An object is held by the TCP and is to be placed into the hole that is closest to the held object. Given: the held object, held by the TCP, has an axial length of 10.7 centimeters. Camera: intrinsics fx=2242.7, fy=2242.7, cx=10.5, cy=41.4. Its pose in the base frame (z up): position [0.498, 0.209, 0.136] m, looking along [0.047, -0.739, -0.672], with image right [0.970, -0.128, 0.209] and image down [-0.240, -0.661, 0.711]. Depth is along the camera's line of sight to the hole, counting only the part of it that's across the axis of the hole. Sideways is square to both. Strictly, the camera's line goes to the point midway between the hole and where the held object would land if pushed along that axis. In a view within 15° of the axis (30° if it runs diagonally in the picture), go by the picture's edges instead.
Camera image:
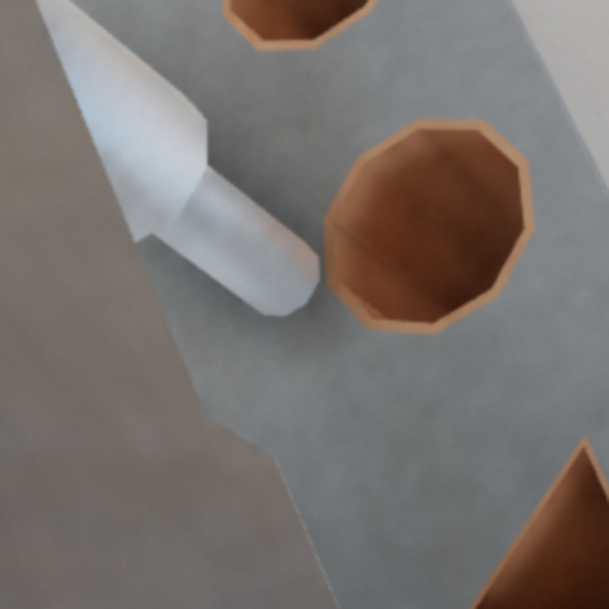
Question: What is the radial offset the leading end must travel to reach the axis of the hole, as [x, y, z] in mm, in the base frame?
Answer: [6.1, 3.5, -3.0]
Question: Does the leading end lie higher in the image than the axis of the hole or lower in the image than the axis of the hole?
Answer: lower
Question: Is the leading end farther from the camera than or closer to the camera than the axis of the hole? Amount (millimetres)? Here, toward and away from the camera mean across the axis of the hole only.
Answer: 0 mm
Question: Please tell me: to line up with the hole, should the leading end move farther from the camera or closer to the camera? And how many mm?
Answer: 0 mm
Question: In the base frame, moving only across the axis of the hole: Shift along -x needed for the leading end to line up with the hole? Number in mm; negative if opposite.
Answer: -6
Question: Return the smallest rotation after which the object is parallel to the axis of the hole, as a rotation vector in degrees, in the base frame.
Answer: [1, 0, 0]
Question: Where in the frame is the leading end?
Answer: (284, 278)
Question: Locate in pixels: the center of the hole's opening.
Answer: (425, 223)
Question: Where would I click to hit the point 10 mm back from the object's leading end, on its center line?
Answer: (189, 205)
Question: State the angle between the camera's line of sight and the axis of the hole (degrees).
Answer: 37.4
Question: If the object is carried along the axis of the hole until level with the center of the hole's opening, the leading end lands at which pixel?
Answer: (343, 322)
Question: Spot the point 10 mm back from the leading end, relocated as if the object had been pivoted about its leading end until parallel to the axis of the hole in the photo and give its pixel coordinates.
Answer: (189, 207)
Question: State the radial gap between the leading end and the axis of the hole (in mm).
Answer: 8
